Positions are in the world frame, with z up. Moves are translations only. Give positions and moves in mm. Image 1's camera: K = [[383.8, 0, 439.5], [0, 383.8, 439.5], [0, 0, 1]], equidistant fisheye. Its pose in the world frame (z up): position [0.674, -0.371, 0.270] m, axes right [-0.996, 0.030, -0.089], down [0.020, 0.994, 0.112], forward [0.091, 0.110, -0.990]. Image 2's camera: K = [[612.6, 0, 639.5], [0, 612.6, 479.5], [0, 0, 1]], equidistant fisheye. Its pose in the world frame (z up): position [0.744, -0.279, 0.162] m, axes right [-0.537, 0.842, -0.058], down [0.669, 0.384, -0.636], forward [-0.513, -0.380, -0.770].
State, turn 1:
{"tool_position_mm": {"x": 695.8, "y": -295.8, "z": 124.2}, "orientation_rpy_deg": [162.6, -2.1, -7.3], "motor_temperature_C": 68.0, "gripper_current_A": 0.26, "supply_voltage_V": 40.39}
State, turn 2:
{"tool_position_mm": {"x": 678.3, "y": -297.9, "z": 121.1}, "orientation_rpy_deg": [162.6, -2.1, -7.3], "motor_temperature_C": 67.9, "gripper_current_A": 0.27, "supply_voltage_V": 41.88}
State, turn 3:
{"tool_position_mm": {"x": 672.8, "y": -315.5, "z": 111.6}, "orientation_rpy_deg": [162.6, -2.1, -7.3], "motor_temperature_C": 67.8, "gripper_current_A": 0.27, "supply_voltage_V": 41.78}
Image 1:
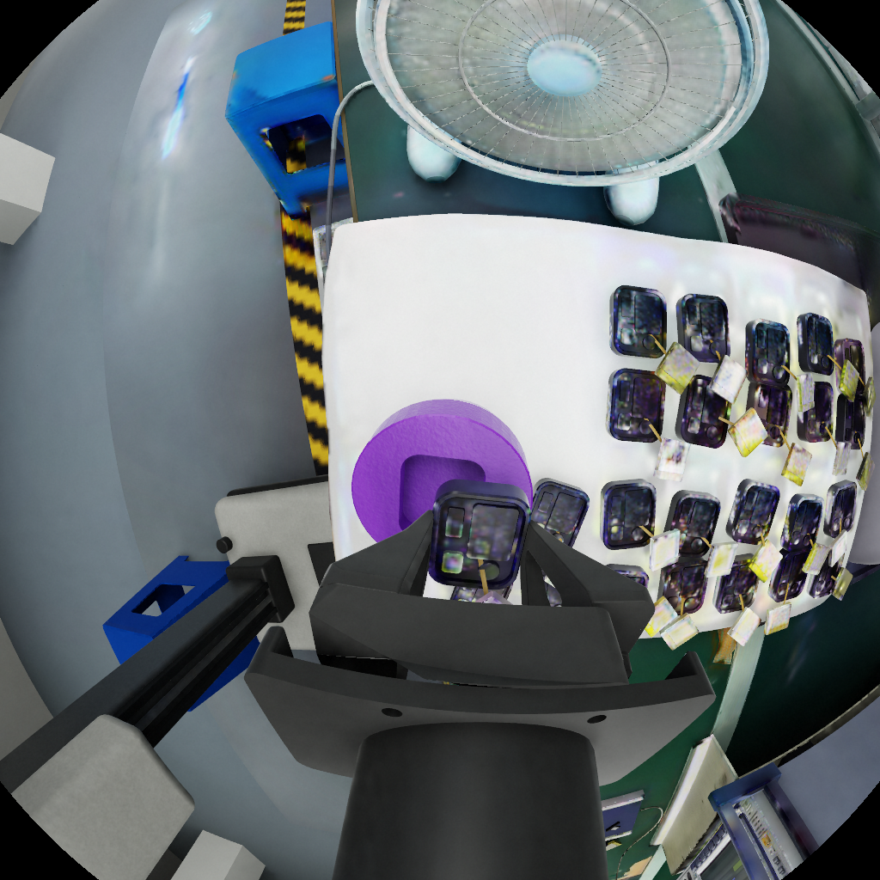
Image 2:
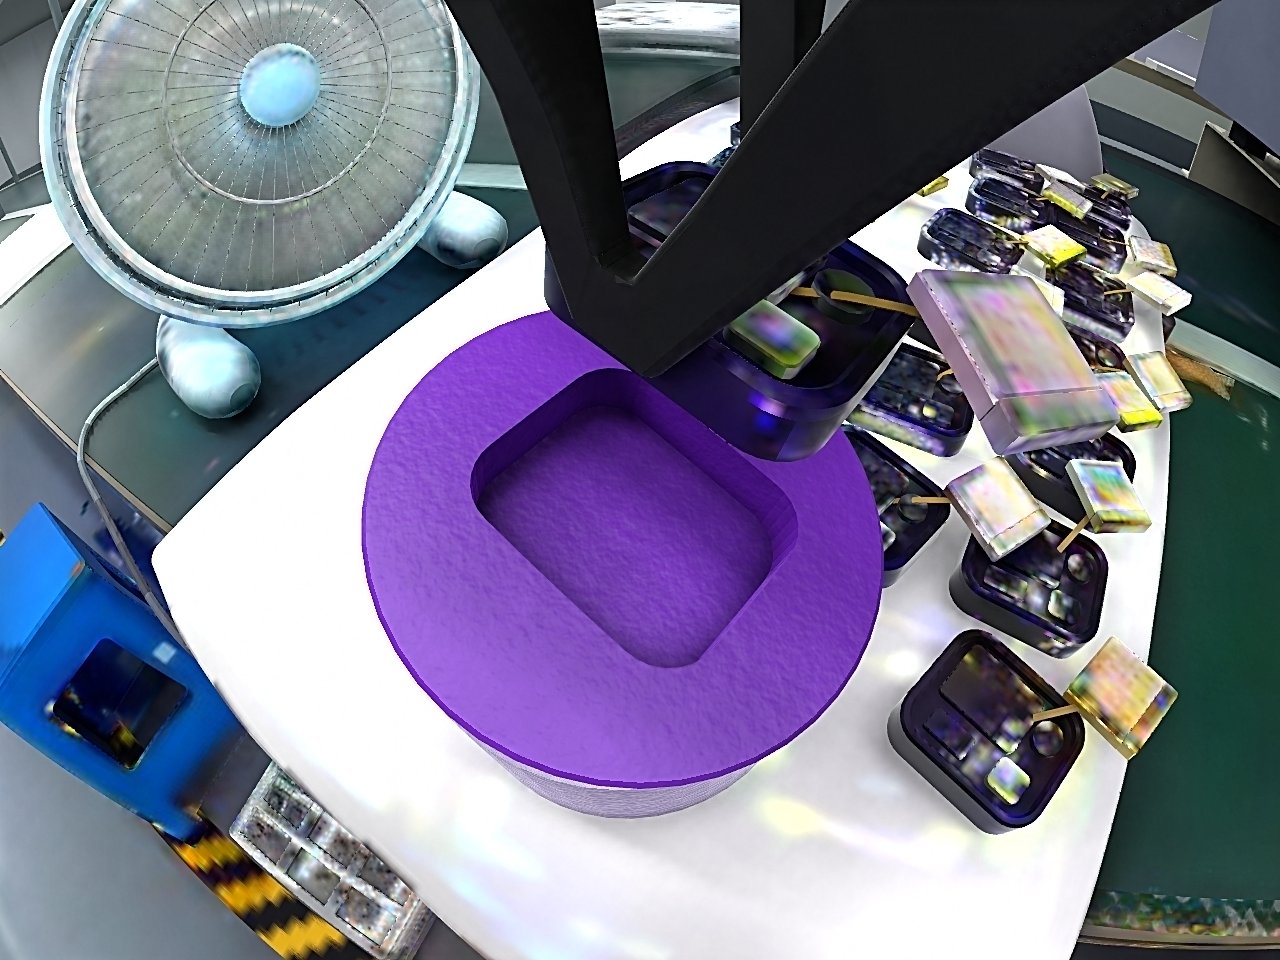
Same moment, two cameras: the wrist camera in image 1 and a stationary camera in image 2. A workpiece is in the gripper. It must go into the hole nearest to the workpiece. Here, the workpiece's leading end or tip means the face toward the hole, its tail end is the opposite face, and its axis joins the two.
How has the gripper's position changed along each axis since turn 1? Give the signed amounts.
{"x": -23.0, "y": -19.7, "z": -12.6}
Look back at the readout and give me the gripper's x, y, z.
{"x": 672.8, "y": -315.5, "z": 111.6}
